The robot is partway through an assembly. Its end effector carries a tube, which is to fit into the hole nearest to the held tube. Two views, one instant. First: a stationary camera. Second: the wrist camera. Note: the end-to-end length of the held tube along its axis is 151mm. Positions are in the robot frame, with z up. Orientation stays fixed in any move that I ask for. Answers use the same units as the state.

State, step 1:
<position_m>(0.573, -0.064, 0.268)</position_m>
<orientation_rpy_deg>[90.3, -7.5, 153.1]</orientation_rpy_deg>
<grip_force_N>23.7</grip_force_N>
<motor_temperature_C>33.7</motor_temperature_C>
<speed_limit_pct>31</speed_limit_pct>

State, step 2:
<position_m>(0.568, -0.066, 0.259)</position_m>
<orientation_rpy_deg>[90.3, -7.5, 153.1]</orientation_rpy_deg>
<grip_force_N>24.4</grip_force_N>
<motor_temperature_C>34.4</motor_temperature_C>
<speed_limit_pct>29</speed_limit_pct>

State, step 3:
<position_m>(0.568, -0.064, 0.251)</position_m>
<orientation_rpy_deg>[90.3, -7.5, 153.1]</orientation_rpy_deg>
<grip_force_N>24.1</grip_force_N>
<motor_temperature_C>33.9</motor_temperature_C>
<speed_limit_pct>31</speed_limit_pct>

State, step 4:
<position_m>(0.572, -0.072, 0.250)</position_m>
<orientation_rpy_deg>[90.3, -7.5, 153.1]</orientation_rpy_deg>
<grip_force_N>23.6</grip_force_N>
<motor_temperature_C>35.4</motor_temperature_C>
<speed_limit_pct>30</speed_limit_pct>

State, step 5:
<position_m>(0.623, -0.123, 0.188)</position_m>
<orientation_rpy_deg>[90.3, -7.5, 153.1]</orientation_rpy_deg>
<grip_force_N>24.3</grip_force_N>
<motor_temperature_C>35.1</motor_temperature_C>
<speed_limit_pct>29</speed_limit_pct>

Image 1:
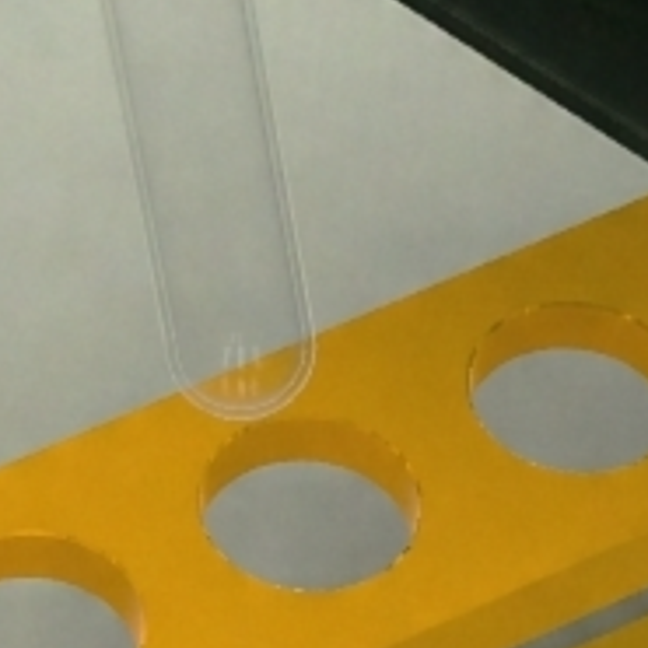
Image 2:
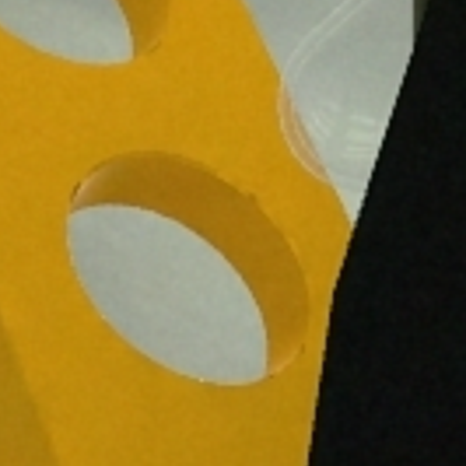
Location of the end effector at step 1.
(0.573, -0.064, 0.268)
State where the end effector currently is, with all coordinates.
(0.623, -0.123, 0.188)
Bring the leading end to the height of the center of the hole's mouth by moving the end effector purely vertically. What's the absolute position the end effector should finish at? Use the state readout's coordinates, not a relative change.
(0.623, -0.123, 0.178)
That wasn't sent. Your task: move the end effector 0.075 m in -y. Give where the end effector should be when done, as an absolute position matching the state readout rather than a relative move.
(0.623, -0.198, 0.188)
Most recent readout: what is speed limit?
29%
